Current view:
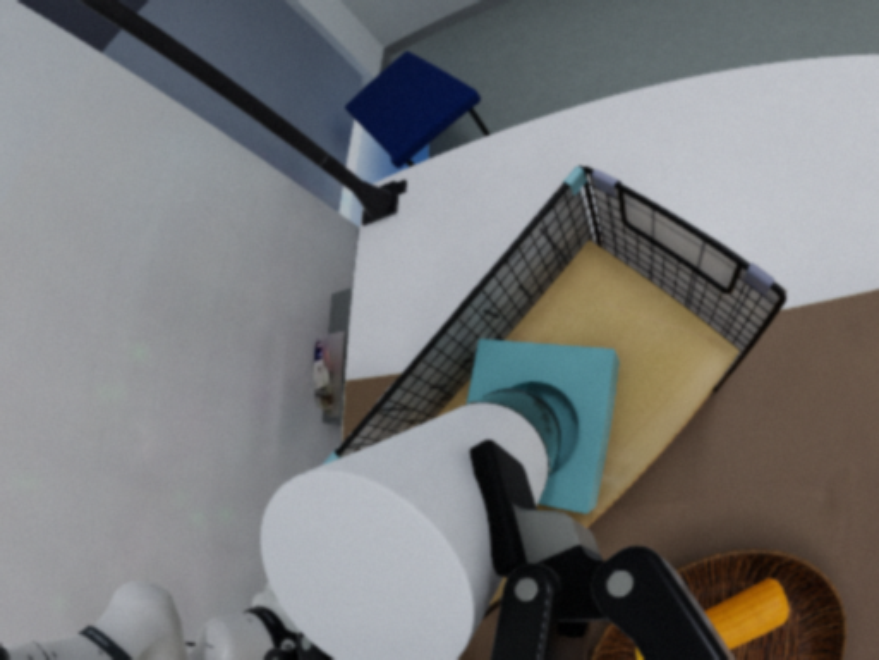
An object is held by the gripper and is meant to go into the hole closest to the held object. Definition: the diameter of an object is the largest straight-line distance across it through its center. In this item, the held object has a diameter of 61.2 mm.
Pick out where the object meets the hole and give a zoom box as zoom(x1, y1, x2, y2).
zoom(190, 130, 710, 650)
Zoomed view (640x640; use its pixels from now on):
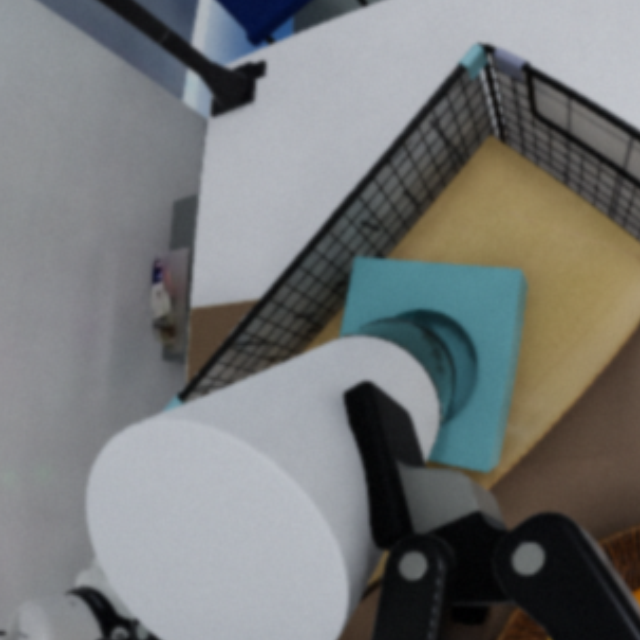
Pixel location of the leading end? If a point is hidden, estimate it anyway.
(396, 376)
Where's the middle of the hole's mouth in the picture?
(417, 369)
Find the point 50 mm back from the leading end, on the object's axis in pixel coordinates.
(372, 401)
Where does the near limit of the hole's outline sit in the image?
(476, 378)
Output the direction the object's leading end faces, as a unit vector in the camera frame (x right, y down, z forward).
[0.36, 0.05, 0.93]
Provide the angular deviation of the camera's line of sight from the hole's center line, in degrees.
18°
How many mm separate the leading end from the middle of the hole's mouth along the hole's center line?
Hard to tell at this size: probably 0 to 22 mm. A closer look would settle it.
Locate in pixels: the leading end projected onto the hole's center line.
(410, 368)
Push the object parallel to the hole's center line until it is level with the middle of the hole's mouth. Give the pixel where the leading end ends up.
(403, 378)
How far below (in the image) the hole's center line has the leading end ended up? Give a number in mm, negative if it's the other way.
5.6
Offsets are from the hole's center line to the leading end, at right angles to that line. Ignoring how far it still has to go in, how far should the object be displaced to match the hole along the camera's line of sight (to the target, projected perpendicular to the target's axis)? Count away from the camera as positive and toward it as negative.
-6.9 mm
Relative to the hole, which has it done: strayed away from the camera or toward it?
away
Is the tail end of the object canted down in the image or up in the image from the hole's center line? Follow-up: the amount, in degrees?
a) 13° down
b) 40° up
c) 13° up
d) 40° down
a
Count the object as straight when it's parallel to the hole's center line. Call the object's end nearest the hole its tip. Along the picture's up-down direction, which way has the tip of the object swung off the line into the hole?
Upward
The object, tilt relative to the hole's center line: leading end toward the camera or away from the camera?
Away
